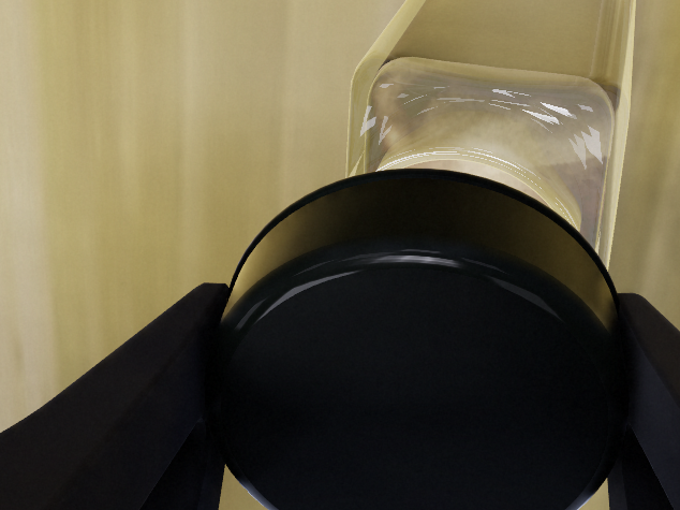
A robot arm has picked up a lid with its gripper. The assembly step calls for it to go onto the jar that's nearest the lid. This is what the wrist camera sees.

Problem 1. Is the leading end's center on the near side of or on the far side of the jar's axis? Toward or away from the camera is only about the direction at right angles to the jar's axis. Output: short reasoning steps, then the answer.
Leading end at [424, 336], jar at [457, 268]
Gap along the axis ≈ 24.8 mm
Pushed straight on, it lands at [461, 225]
Its miss has a component of 42.2 px to the near side
Scale that way ≈ 6.33 px/mm
Offset = 42.2 / 6.33 = 6.7 mm
=> near side

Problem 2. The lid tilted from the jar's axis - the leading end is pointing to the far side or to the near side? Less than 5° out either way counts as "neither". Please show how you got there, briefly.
If it were straight, the lid would be seen about 38° from end-on
It's seen about 40° from end-on
Its tail end leans 40 - 38 = 2° to the far side, so its leading end points to the near side
=> neither

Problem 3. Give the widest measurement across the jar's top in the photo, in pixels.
277 px

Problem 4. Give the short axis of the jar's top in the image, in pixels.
232 px

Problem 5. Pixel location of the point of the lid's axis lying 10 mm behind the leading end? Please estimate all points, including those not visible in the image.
[417, 400]

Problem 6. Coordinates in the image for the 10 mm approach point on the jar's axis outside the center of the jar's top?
[444, 310]

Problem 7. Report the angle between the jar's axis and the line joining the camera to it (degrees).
34°

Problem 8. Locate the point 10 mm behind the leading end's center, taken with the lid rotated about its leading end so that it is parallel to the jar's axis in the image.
[405, 395]
